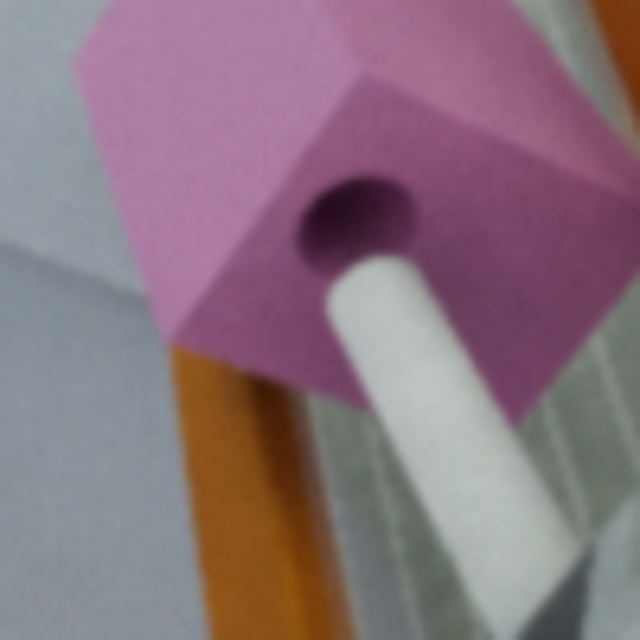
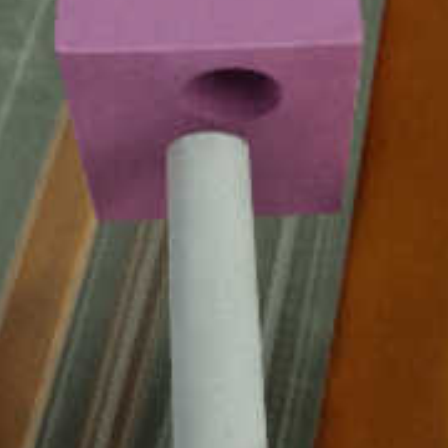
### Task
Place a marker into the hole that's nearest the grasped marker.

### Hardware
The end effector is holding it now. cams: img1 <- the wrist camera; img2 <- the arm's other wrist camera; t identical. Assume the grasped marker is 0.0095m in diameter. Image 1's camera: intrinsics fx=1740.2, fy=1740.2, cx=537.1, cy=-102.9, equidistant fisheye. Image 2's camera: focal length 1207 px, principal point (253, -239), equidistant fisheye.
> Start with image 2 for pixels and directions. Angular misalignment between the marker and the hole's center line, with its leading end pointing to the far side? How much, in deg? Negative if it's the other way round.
0

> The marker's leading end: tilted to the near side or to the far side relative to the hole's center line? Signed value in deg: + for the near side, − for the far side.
0

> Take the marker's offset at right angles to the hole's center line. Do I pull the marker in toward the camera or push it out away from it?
Pull it in toward the camera, 1.5 mm.

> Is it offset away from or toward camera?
Away

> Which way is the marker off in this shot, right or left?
It's off to the left.

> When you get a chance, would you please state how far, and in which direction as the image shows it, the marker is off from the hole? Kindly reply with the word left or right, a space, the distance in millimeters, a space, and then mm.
left 2.9 mm

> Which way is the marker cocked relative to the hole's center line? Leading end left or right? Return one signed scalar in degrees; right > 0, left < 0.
0
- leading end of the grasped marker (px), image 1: (375, 297)
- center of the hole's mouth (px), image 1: (357, 229)
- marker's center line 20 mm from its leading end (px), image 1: (449, 433)
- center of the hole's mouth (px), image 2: (230, 96)
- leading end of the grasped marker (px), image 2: (208, 152)
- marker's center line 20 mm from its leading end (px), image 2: (214, 309)
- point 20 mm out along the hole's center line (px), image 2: (236, 247)
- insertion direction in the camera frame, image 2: [-0.05, -0.67, 0.74]
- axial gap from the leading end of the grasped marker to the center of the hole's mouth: 6.8 mm
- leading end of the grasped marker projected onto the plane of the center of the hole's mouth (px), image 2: (206, 103)
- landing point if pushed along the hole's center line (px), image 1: (353, 255)
